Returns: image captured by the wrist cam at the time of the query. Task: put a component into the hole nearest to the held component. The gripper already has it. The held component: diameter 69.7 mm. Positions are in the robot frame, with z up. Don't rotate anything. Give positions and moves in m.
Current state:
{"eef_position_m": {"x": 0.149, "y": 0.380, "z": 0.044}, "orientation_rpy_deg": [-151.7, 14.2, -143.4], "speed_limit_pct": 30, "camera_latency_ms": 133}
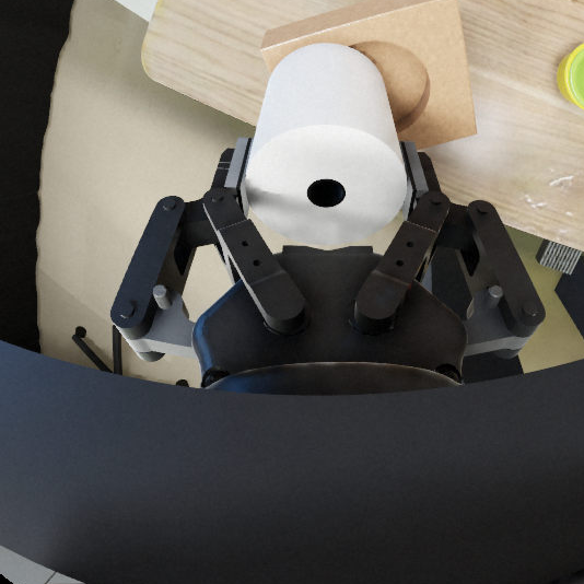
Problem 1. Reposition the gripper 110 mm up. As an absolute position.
{"x": 0.149, "y": 0.380, "z": 0.154}

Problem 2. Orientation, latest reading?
[-151.7, 14.2, -143.4]
